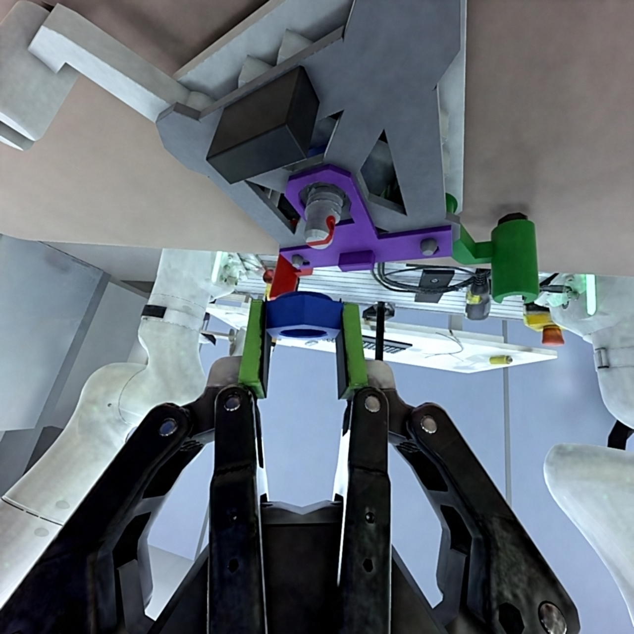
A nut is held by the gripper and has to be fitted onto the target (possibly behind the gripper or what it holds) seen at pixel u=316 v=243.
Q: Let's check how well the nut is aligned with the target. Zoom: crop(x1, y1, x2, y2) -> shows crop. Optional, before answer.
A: crop(180, 160, 400, 380)
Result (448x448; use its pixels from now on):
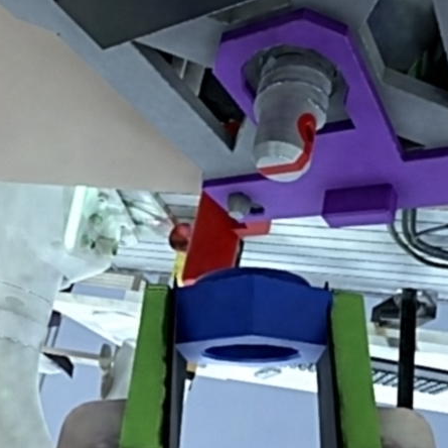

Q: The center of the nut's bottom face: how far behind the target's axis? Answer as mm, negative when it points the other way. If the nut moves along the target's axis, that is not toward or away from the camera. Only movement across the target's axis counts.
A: -9.3

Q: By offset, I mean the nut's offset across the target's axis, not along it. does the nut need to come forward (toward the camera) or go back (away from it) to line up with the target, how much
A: back, 9.3 mm

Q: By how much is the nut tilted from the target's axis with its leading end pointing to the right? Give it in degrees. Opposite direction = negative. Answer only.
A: -10

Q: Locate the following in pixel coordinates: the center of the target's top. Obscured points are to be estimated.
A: (278, 169)

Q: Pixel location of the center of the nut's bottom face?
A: (252, 285)

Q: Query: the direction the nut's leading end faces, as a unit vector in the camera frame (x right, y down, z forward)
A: [0.00, -0.97, 0.25]

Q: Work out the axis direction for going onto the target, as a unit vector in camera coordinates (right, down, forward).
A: [0.17, -0.95, 0.26]

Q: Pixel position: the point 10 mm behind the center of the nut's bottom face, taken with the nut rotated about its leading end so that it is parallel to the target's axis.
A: (244, 327)

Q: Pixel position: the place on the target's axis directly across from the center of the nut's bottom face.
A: (253, 298)

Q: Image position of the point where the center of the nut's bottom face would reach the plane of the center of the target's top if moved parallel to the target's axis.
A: (279, 149)
